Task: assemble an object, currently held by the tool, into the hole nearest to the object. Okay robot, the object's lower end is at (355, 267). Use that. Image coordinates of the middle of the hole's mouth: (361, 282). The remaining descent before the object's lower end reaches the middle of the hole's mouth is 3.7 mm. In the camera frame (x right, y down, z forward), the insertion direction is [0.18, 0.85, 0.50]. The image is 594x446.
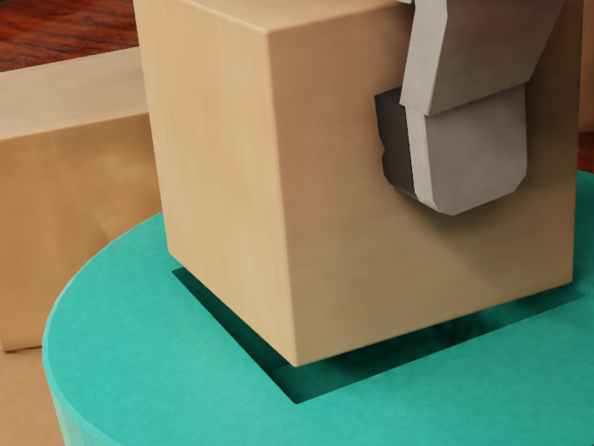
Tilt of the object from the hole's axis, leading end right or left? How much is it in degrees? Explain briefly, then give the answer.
Leading end at (355, 267)
50 mm back along its center line: (343, 18)
If it were straight, that would be at (329, 24)
The difference has a component of 14.7 px right
At about 5.61 px/mm, that's 14.7 / 5.61 = 2.6 mm
Its back end leans asin(2.6 / 50) = 3° that way, so its leading end points left
Answer: 3 degrees left

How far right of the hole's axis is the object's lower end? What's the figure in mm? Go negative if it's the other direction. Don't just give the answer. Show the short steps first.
Leading end at (355, 267), hole at (361, 282)
Gap along the axis ≈ 3.7 mm
Pushed straight in, it lands at (356, 283)
Its miss has a component of 4.5 px left
Scale that way ≈ 4.98 px/mm
Offset = 4.5 / 4.98 = 0.9 mm
Answer: -0.9

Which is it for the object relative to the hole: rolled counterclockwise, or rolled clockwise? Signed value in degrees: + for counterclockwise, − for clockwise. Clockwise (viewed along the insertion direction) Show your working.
Across its leading end, its midline runs from (223, 304) to (477, 232)
Matched to the hole, that would run from (222, 303) to (479, 233)
So it's rolled about 1° counterclockwise
Answer: 1

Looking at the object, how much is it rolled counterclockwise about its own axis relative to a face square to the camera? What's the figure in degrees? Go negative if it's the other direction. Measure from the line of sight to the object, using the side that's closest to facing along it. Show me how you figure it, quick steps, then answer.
Across its leading end, its midline runs from (223, 304) to (477, 232)
Square to the camera, that would run from (212, 275) to (504, 259)
So it's rolled about 29° counterclockwise
Answer: 29

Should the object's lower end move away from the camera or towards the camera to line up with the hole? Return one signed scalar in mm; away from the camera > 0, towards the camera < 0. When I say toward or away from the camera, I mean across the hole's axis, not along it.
0.2

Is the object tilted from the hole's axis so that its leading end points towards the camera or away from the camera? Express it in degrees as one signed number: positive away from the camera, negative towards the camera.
-3

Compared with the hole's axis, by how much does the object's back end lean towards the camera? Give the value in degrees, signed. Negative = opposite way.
-3

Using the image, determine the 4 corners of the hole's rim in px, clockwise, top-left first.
(170, 271), (410, 190), (587, 295), (295, 405)

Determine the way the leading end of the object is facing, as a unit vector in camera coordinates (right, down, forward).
[0.12, 0.88, 0.45]
